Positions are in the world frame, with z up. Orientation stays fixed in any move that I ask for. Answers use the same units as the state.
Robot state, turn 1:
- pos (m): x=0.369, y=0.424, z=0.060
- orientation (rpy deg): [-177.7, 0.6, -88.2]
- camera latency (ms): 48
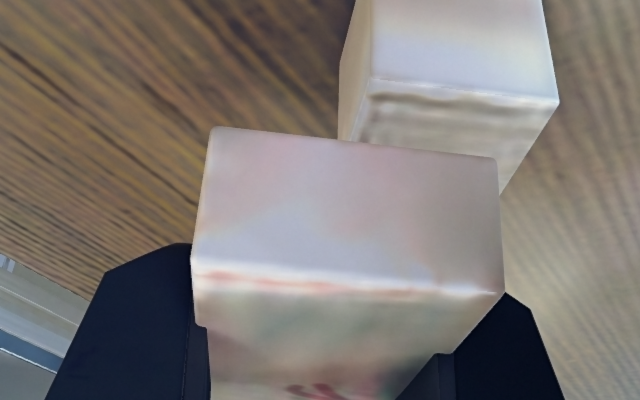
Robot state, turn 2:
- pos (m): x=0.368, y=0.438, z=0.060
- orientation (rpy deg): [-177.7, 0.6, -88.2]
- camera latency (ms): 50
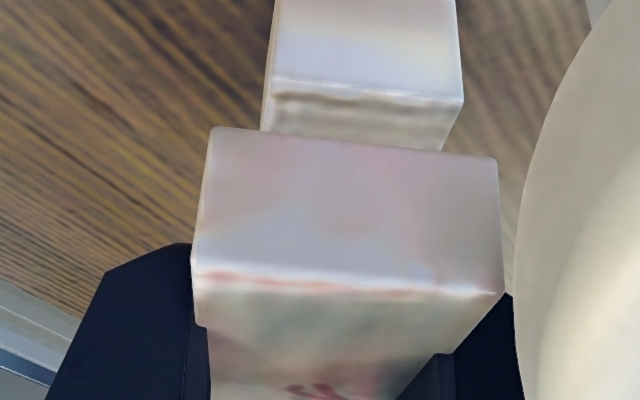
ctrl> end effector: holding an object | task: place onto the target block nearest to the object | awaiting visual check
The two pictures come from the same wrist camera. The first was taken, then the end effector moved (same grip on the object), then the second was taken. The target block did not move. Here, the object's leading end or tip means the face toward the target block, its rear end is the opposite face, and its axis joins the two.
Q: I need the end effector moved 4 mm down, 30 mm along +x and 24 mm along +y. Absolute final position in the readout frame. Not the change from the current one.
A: x=0.398, y=0.462, z=0.056
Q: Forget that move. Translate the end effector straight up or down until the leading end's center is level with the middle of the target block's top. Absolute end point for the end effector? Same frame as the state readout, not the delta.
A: x=0.368, y=0.438, z=0.036
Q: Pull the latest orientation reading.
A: [-177.7, 0.6, -88.2]
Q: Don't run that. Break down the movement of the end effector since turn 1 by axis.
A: x=-0.001, y=0.014, z=0.000
